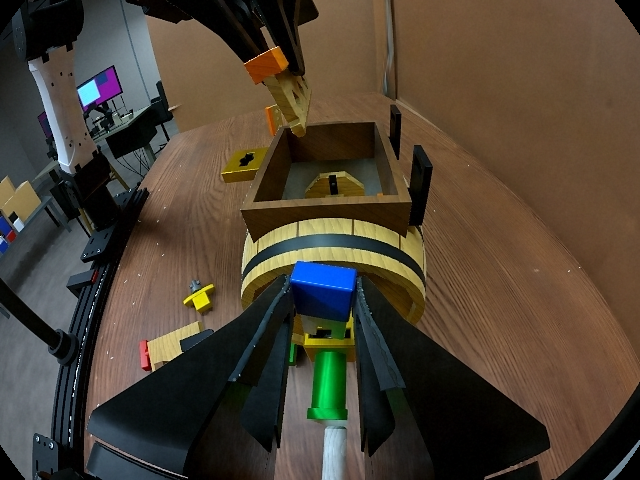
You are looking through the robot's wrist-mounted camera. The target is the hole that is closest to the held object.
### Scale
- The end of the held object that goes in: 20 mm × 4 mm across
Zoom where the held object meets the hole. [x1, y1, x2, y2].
[260, 270, 380, 390]
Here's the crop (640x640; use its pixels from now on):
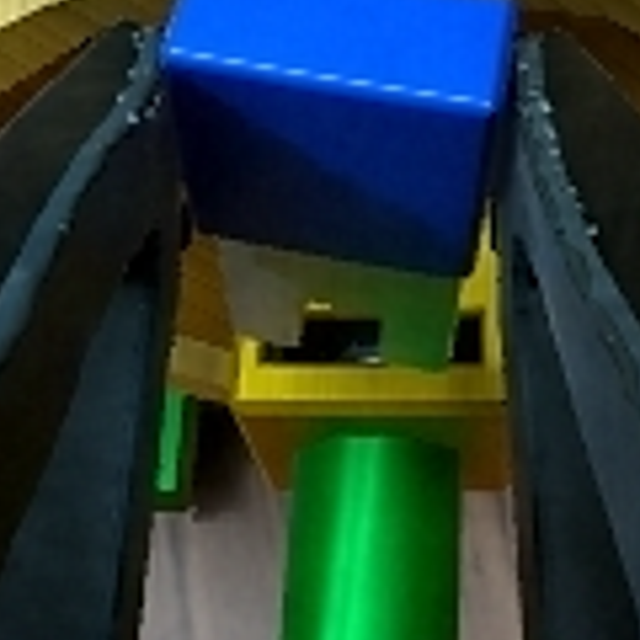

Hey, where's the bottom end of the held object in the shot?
x=343, y=347

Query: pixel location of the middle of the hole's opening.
x=372, y=337

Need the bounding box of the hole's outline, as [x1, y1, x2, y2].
[262, 311, 481, 361]

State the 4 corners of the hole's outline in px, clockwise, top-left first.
x=266, y=311, x=481, y=311, x=481, y=361, x=262, y=361

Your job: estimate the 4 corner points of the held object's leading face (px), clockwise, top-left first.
x=249, y=315, x=446, y=350, x=441, y=379, x=241, y=342

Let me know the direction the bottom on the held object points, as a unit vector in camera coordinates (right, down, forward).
[0.02, 0.70, 0.71]

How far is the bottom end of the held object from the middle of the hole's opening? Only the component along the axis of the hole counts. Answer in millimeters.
5.8 mm

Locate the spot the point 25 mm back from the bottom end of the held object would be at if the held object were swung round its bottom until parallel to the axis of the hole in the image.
x=314, y=224

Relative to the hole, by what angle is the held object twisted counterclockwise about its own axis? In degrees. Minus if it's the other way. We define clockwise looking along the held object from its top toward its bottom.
-9

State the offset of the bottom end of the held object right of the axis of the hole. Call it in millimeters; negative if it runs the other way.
-2.9

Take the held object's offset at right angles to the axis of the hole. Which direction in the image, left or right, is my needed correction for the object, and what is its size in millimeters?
Right, 2.9 mm

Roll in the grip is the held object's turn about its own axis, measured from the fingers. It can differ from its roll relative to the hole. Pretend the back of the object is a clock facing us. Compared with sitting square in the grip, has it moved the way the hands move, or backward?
It has moved the way the hands move, 10°.

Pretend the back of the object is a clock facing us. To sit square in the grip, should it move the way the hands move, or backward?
It should move backward, 10°.

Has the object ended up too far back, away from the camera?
No

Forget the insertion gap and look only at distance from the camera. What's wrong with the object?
Too close to the camera.
